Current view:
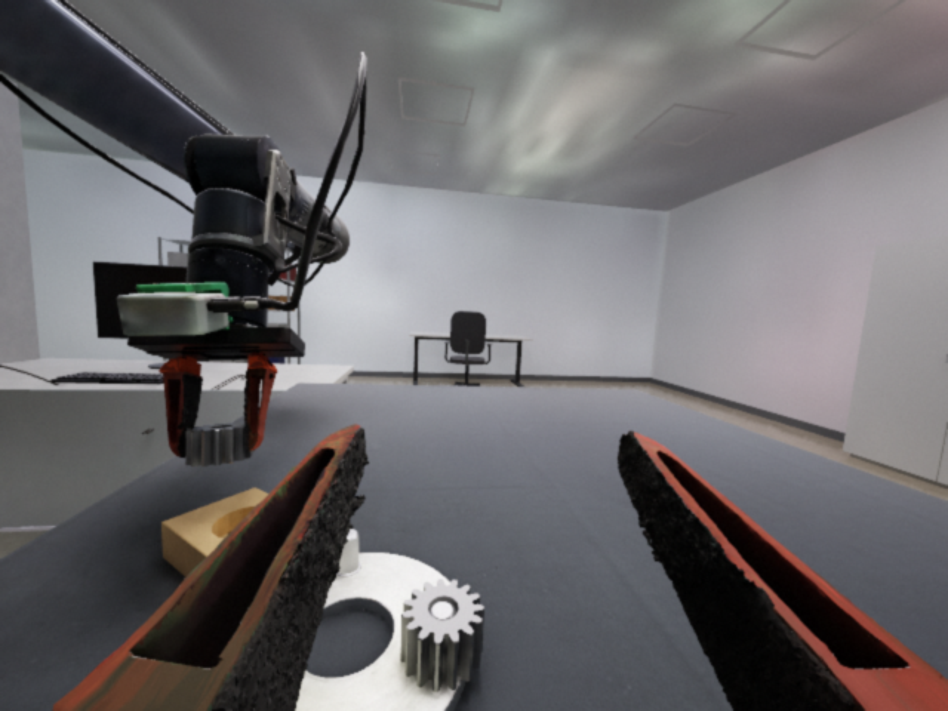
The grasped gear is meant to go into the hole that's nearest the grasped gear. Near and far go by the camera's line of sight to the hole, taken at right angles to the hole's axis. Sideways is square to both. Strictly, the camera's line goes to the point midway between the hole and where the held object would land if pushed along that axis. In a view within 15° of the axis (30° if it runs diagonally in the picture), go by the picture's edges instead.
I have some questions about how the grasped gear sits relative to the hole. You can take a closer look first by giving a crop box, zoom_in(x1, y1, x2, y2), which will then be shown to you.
zoom_in(140, 370, 360, 590)
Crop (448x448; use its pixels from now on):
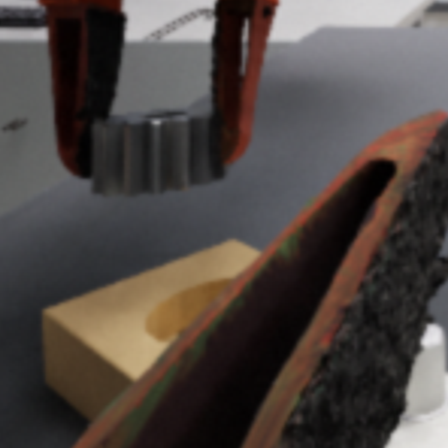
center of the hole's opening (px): (217, 307)
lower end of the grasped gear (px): (162, 182)
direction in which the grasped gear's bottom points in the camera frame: [0.02, 1.00, -0.03]
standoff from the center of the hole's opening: 38.0 mm
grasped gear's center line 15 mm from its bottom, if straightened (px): (161, 144)
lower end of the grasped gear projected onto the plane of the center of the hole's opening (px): (165, 278)

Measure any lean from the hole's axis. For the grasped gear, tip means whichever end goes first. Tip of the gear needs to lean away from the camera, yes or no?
Yes

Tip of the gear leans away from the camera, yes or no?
No

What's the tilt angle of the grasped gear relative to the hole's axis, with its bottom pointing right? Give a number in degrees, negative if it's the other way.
-2

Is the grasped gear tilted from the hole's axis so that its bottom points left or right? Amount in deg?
left, 2 degrees

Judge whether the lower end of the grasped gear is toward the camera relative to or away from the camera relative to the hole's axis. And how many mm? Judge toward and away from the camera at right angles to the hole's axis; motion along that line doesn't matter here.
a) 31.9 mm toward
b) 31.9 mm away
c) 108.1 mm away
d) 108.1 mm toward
b

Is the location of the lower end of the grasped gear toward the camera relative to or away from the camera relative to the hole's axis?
away
